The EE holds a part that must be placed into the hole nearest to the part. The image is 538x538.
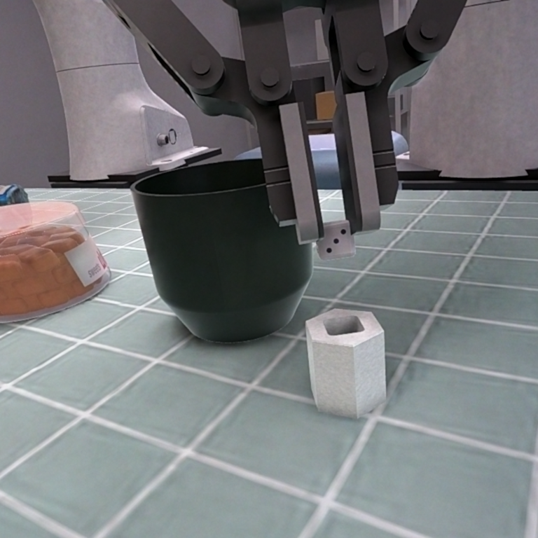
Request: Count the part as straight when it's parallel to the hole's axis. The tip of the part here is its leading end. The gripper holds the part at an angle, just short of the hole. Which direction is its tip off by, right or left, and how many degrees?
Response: Right, 3.8 degrees
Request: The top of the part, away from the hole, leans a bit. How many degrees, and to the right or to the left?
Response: 3.8° to the left
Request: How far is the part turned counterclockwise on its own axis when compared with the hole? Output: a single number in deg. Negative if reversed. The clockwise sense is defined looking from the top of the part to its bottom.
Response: -5.2
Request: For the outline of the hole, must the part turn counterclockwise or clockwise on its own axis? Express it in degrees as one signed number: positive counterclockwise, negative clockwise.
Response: 5.2
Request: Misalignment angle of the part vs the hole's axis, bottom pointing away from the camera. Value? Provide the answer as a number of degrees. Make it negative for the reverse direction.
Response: -13.6
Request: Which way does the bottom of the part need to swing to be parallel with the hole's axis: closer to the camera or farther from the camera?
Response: Farther
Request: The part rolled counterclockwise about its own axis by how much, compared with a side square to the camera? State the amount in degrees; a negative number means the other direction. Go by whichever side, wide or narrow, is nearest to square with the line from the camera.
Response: 5.0
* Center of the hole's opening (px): x=343, y=325
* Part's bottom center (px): x=336, y=257
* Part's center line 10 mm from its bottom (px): x=332, y=226
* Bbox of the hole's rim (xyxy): [321, 314, 366, 336]
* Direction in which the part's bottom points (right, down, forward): [0.15, 0.98, 0.12]
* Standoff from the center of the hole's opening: 23.2 mm
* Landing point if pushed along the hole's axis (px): x=341, y=323
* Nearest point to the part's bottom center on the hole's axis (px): x=338, y=259
